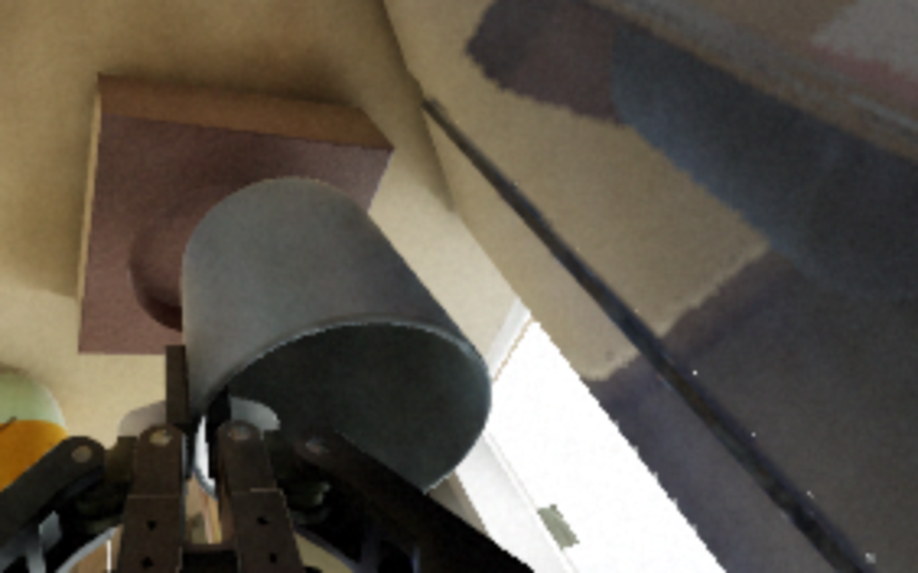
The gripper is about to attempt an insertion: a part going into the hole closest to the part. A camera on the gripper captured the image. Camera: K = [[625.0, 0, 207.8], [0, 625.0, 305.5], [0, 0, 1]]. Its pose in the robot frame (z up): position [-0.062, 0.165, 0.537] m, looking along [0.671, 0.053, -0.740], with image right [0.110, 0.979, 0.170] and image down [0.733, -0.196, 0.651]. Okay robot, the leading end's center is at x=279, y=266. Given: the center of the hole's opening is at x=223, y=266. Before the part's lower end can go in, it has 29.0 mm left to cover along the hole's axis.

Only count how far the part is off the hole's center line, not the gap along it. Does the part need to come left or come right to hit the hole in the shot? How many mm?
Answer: Left, 22.3 mm

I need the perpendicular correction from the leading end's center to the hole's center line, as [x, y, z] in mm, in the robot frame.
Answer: [18.2, -19.0, 0.0]

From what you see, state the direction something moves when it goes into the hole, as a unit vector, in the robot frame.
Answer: [0.00, 0.00, -1.00]

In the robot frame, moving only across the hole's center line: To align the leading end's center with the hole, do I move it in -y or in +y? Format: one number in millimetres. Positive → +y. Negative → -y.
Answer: -19.0

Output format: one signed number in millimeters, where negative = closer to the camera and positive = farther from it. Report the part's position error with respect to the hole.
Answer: -14.0

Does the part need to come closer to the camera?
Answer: No.

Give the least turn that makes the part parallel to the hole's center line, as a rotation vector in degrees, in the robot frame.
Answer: [-3, 4, 0]

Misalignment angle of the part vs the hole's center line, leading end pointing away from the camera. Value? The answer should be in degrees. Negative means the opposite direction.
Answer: 4.8
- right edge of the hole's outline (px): x=313, y=233
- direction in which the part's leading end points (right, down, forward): [-0.11, -0.60, 0.79]
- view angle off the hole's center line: 39.2°
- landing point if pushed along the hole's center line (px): x=262, y=225
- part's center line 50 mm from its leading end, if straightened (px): x=316, y=355
